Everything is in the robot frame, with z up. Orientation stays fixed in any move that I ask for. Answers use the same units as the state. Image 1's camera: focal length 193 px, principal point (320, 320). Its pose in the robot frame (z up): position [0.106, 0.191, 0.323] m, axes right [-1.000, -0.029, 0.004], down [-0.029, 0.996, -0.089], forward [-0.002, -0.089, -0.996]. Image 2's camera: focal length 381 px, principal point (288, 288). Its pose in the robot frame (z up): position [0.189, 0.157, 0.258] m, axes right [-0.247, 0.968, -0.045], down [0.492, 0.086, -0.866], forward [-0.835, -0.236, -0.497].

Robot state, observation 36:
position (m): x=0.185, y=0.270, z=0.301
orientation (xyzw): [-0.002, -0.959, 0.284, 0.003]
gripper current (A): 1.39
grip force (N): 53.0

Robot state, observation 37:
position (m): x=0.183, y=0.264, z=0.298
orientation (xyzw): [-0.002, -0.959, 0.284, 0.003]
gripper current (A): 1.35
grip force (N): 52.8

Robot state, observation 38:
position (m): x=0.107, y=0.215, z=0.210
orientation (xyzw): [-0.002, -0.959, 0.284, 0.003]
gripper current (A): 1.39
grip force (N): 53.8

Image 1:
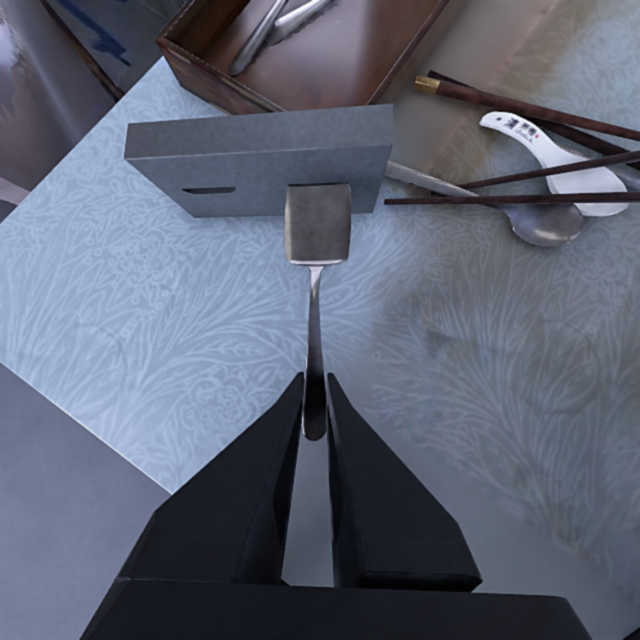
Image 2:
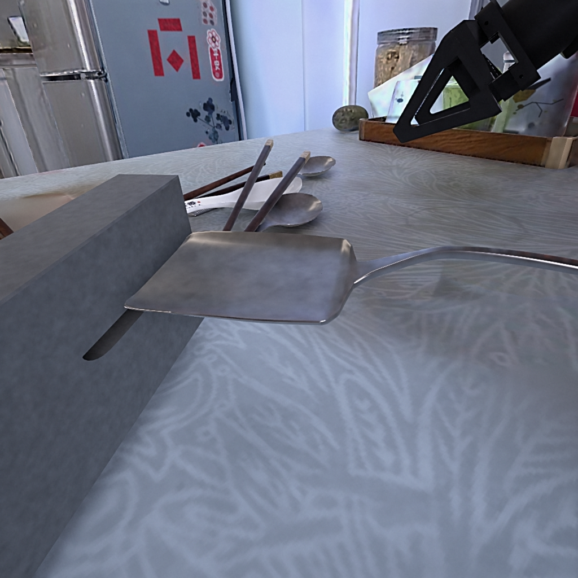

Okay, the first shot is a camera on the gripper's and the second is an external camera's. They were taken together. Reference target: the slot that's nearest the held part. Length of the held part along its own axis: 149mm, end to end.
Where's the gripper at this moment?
x=0.107, y=0.215, z=0.210

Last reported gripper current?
1.39 A

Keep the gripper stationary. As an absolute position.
x=0.107, y=0.215, z=0.210

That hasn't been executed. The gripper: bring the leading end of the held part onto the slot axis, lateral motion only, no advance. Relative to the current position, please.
x=0.000, y=0.000, z=-0.016
